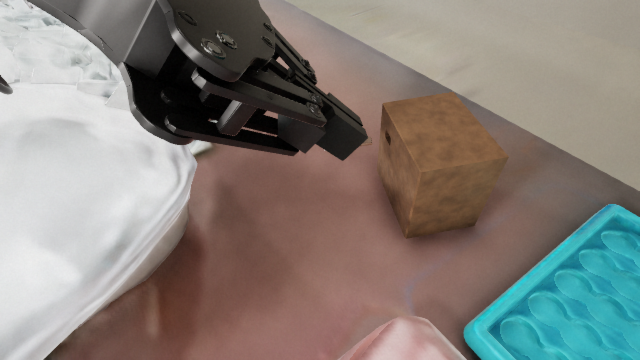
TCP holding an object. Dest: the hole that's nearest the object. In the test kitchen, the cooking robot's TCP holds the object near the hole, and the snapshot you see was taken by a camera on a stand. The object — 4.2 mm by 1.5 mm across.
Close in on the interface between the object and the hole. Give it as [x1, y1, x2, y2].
[320, 70, 420, 170]
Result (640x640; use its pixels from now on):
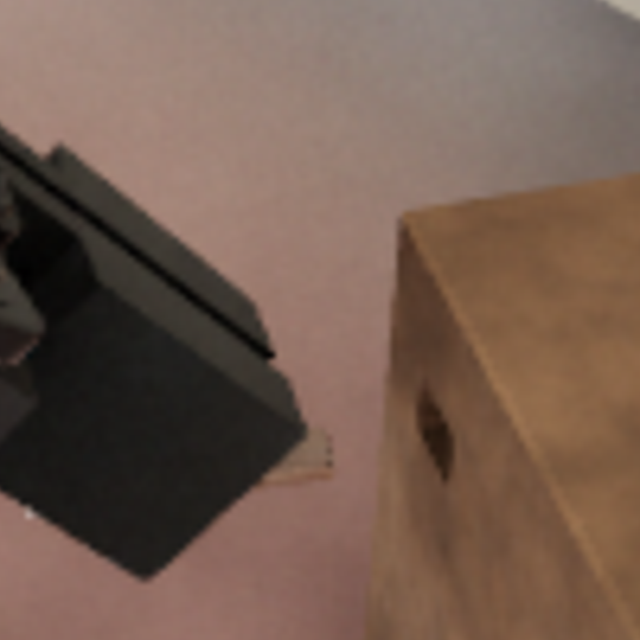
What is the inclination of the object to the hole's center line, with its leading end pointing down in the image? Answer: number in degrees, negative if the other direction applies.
2
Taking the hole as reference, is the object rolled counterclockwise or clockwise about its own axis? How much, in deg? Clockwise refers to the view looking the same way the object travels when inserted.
Hard to tell from this view: somewhere between 12° clockwise and 37° counterclockwise. I'd look again from closer, or from another side.
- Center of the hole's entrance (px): (434, 432)
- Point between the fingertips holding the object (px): (231, 468)
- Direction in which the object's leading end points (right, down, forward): [0.99, -0.13, -0.02]
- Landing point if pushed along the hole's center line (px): (436, 433)
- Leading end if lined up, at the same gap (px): (328, 450)
